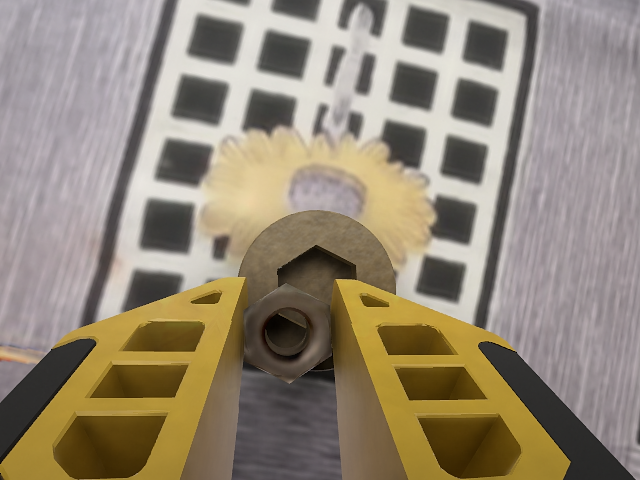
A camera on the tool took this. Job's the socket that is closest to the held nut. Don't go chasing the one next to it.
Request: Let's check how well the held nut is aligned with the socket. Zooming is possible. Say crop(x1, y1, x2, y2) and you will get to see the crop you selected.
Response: crop(120, 160, 440, 480)
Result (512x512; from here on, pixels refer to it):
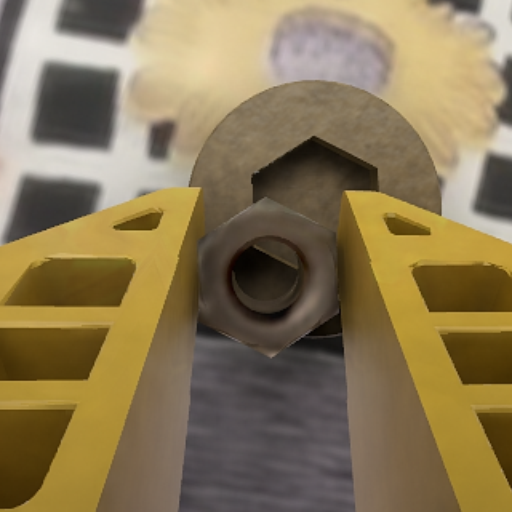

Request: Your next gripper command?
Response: Shift the held nut 0.8 cm right and 0.9 cm up in the image. Then guide it straight in.

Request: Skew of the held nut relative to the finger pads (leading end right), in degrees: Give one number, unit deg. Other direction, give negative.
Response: -1
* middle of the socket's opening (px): (316, 207)
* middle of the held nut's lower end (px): (266, 268)
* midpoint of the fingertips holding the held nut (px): (268, 215)
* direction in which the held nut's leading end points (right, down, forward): [-0.10, 0.10, 0.99]

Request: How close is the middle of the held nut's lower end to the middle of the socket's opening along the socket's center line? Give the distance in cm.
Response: Unclear from nearly end-on: probably 0 to 1.1 cm. A look from the side would settle it.
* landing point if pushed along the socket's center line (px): (265, 267)
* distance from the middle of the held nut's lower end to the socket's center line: 1.2 cm
